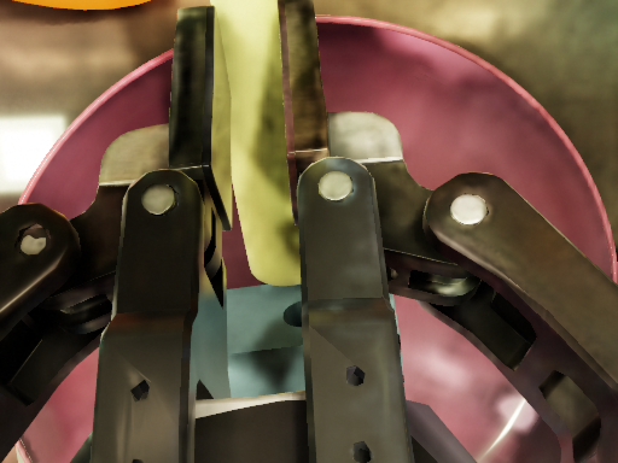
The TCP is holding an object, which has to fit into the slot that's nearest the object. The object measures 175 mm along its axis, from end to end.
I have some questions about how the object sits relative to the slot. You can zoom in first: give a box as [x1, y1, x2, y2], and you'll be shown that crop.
[150, 60, 490, 400]
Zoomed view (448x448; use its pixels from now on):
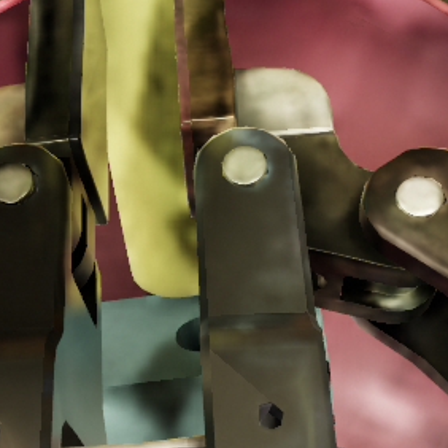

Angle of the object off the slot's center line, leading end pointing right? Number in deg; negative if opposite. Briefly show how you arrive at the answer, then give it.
Leading end at (185, 292)
50 mm back along its center line: (153, 93)
If it were straight, that would be at (133, 108)
The difference has a component of 23.1 px right
At about 5.99 px/mm, that's 23.1 / 5.99 = 3.9 mm
Its back end leans asin(3.9 / 50) = 4° that way, so its leading end points left
Answer: -4

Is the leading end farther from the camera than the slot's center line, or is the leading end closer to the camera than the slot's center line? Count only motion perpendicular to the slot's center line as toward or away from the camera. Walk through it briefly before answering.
Leading end at (185, 292), slot at (227, 330)
Gap along the axis ≈ 3.0 mm
Pushed straight in, it lands at (187, 301)
Its miss has a component of 38.0 px farther from the camera
Scale that way ≈ 3.86 px/mm
Offset = 38.0 / 3.86 = 9.8 mm
Answer: Farther

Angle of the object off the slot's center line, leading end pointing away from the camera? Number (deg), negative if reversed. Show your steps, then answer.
If it were straight, the object would be seen about 39° from end-on
It's seen about 43° from end-on
Its back end leans 43 - 39 = 4° farther from the camera, so its leading end points closer to the camera
Answer: -4
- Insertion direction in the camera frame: [0.15, 0.67, 0.73]
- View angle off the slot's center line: 36°
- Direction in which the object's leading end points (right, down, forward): [0.09, 0.73, 0.68]
